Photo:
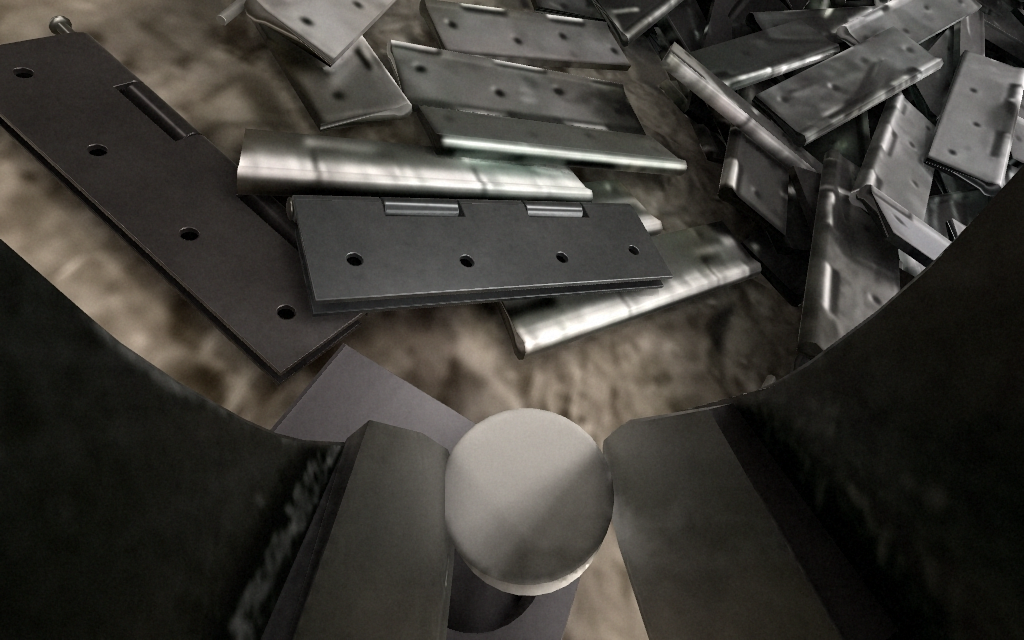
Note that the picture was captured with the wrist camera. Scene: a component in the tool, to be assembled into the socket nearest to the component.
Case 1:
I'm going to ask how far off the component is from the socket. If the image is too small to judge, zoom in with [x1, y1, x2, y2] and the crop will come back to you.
[350, 280, 710, 640]
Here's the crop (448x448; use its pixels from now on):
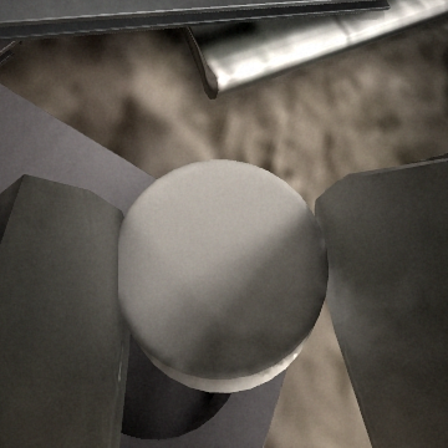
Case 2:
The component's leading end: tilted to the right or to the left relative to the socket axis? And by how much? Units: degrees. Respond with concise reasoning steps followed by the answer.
Leading end at [221, 286]
10 mm back along its center line: [219, 268]
If it were straight, that would be at [248, 267]
The difference has a component of 26.6 px to the left
At about 6.39 px/mm, that's 26.6 / 6.39 = 4.2 mm
Its rear end leans asin(4.2 / 10) = 25° that way, so its leading end points to the right
Answer: Right, 25°
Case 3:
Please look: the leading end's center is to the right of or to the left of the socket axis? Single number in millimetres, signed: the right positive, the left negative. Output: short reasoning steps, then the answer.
Leading end at [221, 286], socket at [155, 324]
Gap along the axis ≈ 12.4 mm
Pushed straight in, it lands at [191, 306]
Its miss has a component of 36.0 px to the right
Scale that way ≈ 5.66 px/mm
Offset = 36.0 / 5.66 = 6.4 mm
Answer: 6.4
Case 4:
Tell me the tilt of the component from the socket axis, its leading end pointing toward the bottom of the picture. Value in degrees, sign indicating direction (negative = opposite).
-2
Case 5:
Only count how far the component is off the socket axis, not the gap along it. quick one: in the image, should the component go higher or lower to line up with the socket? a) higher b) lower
b
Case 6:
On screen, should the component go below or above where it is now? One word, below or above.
below
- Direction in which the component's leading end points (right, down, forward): [0.04, 0.55, 0.83]
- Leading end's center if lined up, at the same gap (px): [182, 305]
